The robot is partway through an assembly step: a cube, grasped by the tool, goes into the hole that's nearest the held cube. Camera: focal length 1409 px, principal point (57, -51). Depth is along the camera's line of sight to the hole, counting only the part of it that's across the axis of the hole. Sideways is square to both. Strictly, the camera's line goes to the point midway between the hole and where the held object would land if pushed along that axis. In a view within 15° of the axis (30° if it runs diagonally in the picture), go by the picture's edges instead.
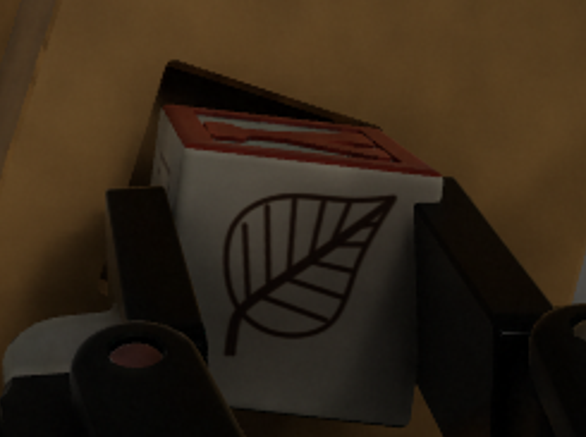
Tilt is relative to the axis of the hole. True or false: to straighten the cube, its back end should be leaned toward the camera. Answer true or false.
false

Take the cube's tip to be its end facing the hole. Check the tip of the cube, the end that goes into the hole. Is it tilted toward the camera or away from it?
Away from it

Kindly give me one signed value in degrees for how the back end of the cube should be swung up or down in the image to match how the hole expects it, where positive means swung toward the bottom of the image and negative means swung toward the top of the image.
-9.4°

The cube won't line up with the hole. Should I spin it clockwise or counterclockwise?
Spin it 11.6° clockwise.

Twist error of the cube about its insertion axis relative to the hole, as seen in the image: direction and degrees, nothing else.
counterclockwise 11.6°

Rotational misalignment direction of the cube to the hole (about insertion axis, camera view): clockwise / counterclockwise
counterclockwise

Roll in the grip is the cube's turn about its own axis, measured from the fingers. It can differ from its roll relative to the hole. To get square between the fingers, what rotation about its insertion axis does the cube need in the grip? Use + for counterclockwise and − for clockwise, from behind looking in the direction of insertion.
9.2°

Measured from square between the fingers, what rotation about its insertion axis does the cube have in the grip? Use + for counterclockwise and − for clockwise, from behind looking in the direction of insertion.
-9.2°

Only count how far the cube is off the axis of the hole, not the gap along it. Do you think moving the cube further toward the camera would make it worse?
No

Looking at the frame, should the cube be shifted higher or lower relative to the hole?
Higher

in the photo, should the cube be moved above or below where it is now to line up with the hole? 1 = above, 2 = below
1
